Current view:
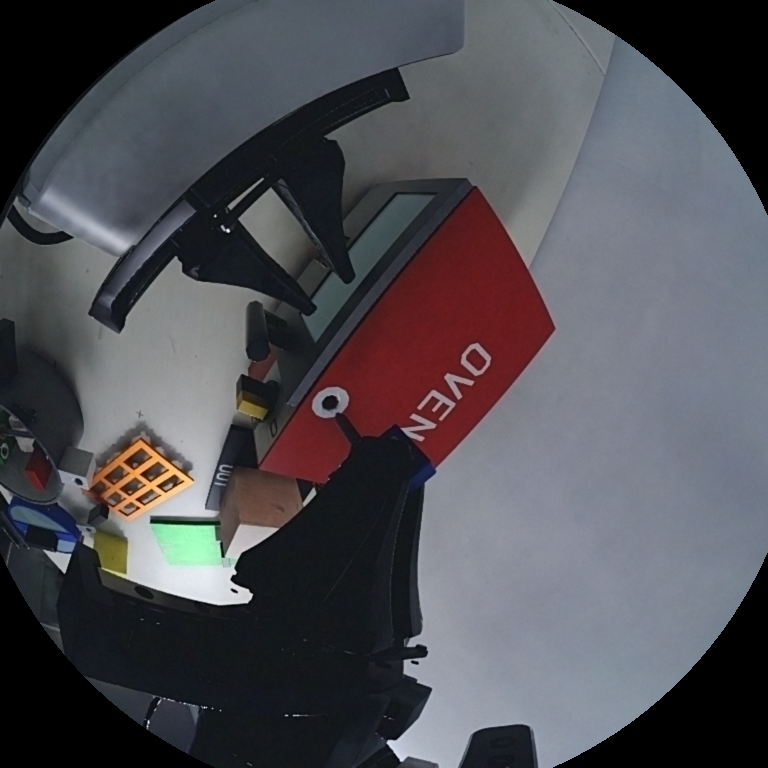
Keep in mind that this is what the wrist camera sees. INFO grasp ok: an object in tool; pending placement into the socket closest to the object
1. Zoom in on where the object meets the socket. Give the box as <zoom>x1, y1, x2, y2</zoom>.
<zoom>280, 380, 380, 480</zoom>
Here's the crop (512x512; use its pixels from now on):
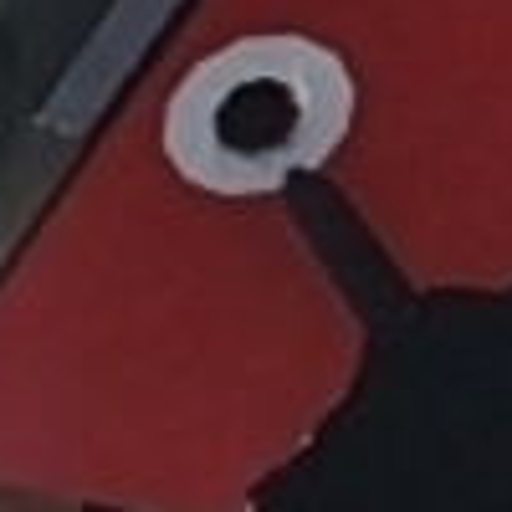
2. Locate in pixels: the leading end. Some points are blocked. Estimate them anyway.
(293, 173)
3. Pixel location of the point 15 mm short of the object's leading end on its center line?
(356, 264)
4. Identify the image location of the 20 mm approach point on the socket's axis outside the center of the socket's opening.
(319, 244)
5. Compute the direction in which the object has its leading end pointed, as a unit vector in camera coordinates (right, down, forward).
[-0.50, -0.47, 0.73]
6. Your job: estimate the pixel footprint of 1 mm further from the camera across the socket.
7.3
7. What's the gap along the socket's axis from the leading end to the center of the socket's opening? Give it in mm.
10 mm
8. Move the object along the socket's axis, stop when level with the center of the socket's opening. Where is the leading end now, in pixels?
(263, 111)
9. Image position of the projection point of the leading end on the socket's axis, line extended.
(288, 179)
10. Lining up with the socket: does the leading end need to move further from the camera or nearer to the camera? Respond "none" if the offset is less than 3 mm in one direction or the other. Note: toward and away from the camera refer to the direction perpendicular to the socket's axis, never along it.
none
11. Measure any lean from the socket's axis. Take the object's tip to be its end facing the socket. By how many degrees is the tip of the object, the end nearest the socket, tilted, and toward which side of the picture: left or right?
6° to the left
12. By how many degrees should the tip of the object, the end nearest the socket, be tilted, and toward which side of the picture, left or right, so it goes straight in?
6° to the right
